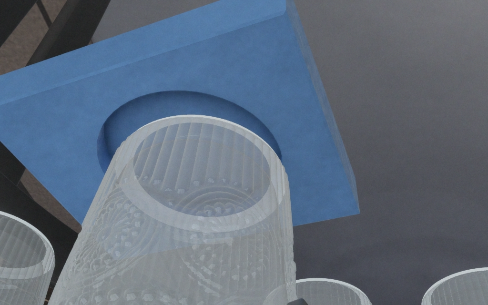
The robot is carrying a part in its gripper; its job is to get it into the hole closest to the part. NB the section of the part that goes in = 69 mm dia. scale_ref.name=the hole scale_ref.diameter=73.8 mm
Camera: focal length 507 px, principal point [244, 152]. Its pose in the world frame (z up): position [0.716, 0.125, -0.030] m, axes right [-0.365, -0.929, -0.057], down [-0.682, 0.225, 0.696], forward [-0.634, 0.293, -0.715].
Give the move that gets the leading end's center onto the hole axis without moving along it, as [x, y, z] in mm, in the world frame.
[2.6, 4.7, 0.0]

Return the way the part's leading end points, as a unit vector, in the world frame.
[0.01, -0.02, -1.00]

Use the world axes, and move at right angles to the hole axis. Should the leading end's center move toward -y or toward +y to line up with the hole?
+y

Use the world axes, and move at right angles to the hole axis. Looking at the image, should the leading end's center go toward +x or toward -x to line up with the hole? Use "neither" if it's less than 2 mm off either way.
+x
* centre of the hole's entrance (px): [189, 164]
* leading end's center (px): [202, 173]
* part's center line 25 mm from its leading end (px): [193, 225]
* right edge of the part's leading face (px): [280, 187]
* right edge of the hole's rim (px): [280, 179]
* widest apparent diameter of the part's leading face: 163 px
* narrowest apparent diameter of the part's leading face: 109 px
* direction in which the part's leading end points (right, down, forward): [0.07, -0.70, 0.71]
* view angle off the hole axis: 46°
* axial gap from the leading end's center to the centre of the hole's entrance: 4.1 mm
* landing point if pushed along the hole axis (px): [203, 166]
